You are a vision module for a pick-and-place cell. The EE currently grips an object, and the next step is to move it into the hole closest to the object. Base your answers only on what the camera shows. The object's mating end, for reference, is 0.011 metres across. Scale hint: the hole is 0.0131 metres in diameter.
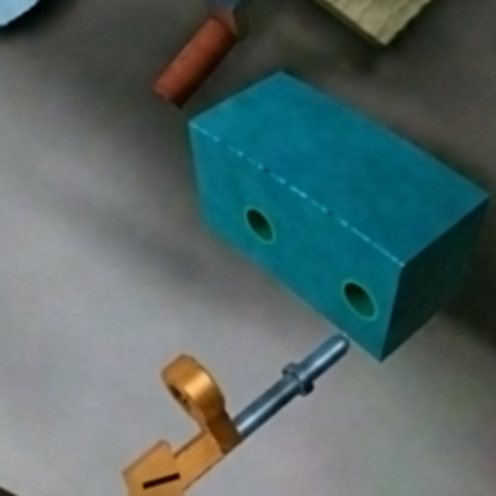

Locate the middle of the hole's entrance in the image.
(359, 300)

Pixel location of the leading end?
(344, 340)

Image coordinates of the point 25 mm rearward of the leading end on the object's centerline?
(286, 389)

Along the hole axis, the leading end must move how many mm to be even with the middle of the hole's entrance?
14.9 mm

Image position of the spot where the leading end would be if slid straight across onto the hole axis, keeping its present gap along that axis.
(327, 325)

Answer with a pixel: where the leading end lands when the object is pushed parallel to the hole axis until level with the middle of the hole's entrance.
(376, 314)

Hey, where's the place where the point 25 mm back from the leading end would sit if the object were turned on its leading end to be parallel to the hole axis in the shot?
(287, 387)

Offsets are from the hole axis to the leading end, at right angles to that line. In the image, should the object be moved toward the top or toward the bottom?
Top

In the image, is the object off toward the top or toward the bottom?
Bottom

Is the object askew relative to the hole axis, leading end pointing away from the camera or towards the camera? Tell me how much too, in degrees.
3 deg towards

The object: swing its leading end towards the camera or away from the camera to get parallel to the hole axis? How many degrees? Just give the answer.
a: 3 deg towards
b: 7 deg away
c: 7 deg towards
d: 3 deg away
d

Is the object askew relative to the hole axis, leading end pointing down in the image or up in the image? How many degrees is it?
0 deg

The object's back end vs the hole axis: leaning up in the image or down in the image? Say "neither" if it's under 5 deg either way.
neither

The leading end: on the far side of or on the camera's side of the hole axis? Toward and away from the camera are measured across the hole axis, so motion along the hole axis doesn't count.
camera's side

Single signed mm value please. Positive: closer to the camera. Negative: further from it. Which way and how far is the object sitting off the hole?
2.6
